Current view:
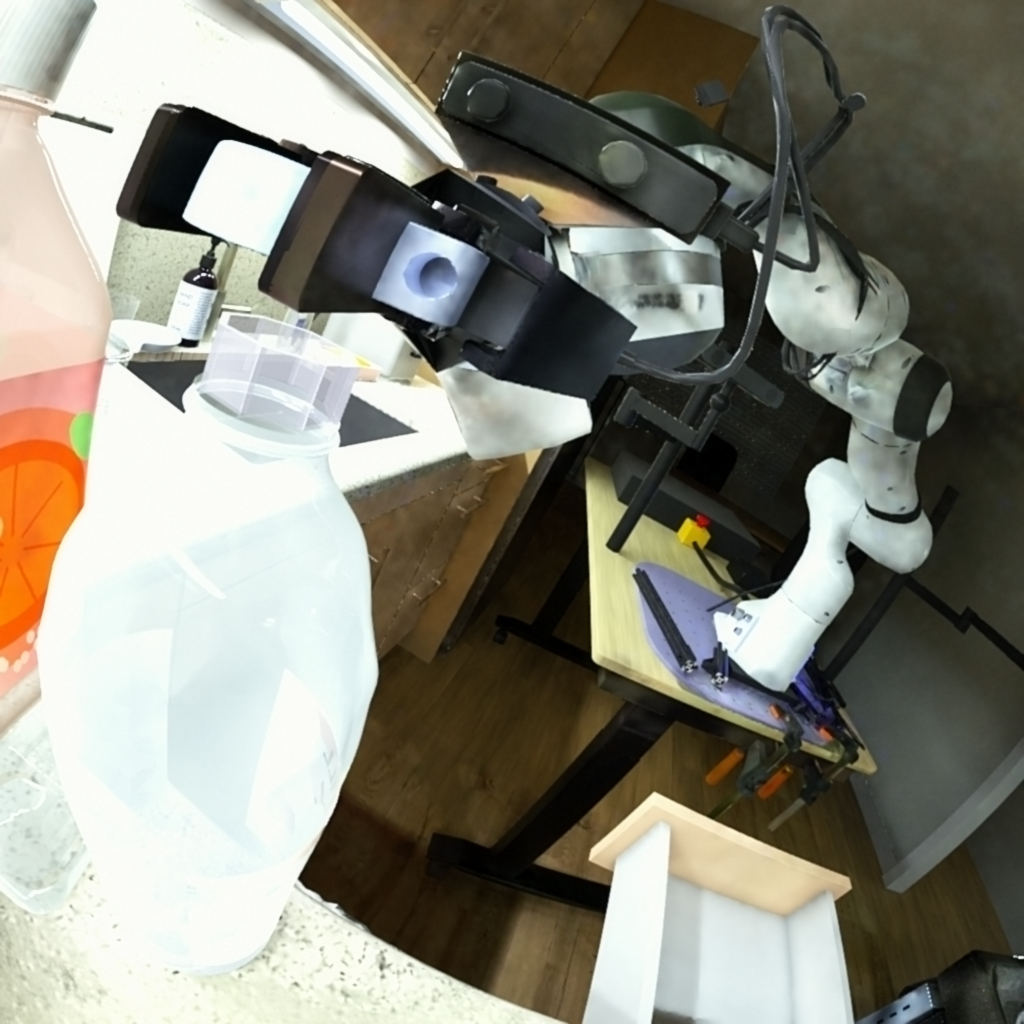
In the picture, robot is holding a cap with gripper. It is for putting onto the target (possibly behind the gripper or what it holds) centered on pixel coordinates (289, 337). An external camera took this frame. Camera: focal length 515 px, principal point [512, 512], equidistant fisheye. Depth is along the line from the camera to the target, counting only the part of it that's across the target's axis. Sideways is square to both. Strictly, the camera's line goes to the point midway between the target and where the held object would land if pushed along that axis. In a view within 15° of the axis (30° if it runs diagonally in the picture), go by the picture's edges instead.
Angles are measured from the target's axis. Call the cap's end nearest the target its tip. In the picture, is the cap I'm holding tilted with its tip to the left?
Yes
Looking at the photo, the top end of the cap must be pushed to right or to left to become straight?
left
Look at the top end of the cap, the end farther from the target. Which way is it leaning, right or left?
Right
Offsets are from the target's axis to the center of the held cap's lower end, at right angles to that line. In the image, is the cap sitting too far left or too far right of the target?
Left
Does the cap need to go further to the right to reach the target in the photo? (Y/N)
Y
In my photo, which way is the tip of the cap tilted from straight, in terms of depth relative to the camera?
Away from the camera
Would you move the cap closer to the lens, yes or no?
Yes
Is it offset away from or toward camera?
Away
